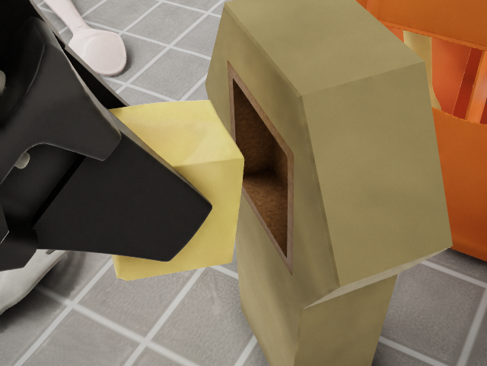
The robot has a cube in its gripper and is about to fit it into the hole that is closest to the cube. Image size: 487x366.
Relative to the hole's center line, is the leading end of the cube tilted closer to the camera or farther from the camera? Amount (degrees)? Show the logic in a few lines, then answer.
Leading end at [223, 178]
10 mm back along its center line: [191, 182]
If it were straight, that would be at [192, 188]
The difference has a component of 0.3 px closer to the camera
At about 0.64 px/mm, that's 0.3 / 0.64 = 0.5 mm
Its rear end leans asin(0.5 / 10) = 3° that way, so its leading end points farther from the camera
Answer: 3 degrees farther

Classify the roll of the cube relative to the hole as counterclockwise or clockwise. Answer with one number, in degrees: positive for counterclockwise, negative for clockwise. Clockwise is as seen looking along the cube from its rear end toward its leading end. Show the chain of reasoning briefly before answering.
Across its leading end, its midline runs from [220, 226] to [227, 125]
Matched to the hole, that would run from [218, 221] to [229, 130]
So it's rolled about 7° counterclockwise
Answer: +7

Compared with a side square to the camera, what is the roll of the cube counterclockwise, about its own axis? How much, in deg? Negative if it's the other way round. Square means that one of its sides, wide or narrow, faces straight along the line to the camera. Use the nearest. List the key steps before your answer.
Across its leading end, its midline runs from [220, 226] to [227, 125]
Square to the camera, that would run from [230, 237] to [217, 119]
So it's rolled about 34° clockwise
Answer: -34
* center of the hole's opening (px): [259, 168]
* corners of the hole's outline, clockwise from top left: [232, 77], [288, 155], [286, 258], [237, 177]
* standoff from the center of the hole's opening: 11.5 mm
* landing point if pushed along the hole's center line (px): [259, 167]
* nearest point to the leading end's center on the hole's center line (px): [224, 179]
